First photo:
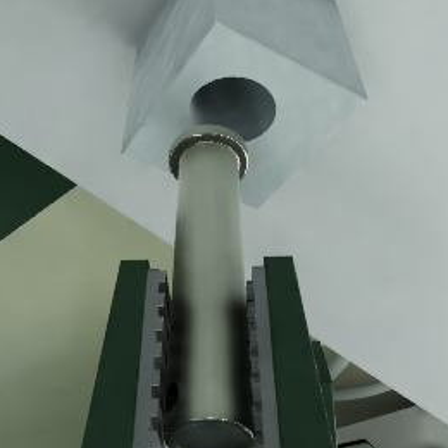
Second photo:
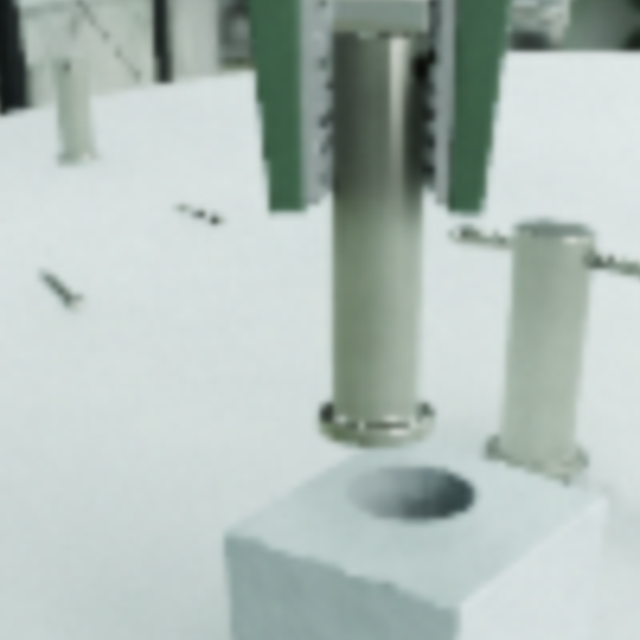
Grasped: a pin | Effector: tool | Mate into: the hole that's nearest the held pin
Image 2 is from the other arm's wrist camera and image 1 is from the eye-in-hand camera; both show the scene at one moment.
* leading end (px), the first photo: (208, 154)
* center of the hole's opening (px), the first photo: (232, 111)
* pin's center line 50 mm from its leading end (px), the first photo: (208, 353)
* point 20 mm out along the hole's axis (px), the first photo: (235, 170)
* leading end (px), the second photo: (375, 429)
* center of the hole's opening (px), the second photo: (411, 492)
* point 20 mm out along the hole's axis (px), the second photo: (414, 383)
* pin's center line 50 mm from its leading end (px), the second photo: (378, 124)
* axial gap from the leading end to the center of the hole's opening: 12.5 mm
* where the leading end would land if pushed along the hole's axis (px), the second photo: (374, 497)
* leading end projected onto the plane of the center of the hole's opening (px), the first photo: (208, 119)

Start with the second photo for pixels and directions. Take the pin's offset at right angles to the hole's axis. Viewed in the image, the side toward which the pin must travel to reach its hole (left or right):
Right

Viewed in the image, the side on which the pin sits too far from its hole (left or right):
Left

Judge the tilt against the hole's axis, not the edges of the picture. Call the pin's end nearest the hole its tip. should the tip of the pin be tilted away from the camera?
yes

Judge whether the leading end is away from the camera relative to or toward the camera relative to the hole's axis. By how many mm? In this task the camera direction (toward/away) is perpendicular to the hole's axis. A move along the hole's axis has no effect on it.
toward, 2.0 mm

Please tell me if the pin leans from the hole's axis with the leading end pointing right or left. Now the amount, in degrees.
right, 0.3 deg

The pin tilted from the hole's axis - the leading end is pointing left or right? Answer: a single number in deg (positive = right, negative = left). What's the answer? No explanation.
0.3

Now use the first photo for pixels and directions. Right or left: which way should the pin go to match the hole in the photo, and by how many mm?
Right, 5.9 mm

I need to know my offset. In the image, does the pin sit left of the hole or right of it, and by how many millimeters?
Left of it, 5.9 mm
